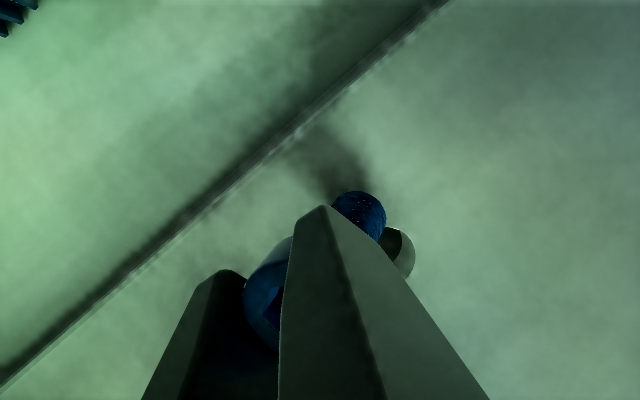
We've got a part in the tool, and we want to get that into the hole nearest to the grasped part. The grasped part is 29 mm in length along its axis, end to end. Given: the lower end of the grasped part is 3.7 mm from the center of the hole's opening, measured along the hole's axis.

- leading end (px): (358, 216)
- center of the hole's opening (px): (384, 257)
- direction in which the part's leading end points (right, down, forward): [0.30, -0.36, 0.88]
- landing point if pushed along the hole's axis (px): (356, 212)
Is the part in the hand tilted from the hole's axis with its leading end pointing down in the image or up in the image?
up
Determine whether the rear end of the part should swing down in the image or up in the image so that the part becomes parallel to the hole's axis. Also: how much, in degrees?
up, 15.4°
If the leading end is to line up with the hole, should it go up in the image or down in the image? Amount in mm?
down, 7 mm
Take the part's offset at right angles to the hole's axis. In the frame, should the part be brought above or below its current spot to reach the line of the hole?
Below
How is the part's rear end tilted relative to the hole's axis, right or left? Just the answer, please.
left
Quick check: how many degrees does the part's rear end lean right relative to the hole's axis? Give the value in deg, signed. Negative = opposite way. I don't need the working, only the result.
-19.0
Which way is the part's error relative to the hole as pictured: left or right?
Left
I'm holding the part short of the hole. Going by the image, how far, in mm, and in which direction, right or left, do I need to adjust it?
4 mm, right
